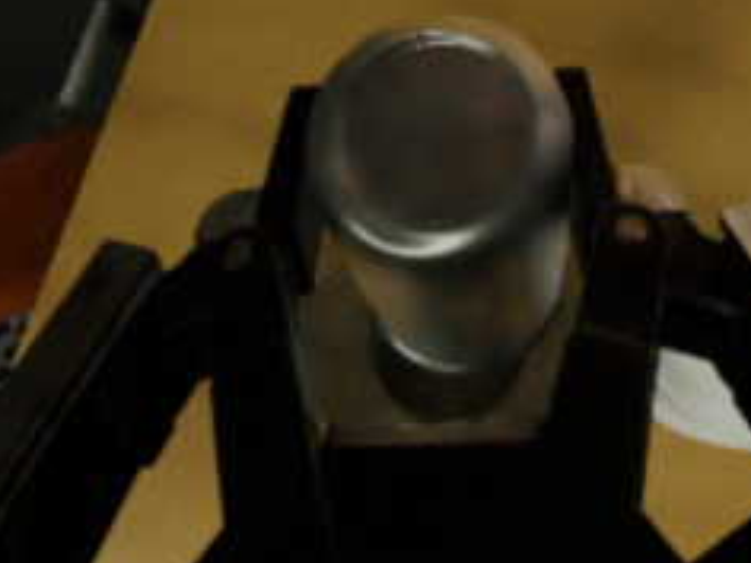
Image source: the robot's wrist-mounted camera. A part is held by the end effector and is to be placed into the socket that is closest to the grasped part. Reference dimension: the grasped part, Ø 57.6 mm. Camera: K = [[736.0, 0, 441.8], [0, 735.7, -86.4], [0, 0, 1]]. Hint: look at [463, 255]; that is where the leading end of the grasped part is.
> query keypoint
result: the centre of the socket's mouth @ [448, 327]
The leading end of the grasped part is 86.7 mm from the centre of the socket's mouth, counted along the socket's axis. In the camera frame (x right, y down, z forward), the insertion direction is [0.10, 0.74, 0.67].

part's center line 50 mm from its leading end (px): [448, 186]
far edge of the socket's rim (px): [430, 248]
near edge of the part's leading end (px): [493, 372]
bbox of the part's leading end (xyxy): [360, 154, 568, 376]
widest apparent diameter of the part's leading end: 222 px
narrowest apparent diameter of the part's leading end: 208 px
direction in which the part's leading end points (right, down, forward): [0.09, 0.66, 0.75]
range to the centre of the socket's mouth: 31.1 cm
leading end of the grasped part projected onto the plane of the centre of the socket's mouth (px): [483, 358]
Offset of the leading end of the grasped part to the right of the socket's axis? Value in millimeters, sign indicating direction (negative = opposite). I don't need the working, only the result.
9.9
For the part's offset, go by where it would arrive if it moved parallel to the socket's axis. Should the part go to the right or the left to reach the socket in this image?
The left
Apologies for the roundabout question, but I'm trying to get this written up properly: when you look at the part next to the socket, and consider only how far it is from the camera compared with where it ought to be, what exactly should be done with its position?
Move it farther from the camera
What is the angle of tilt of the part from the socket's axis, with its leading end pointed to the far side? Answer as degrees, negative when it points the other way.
6
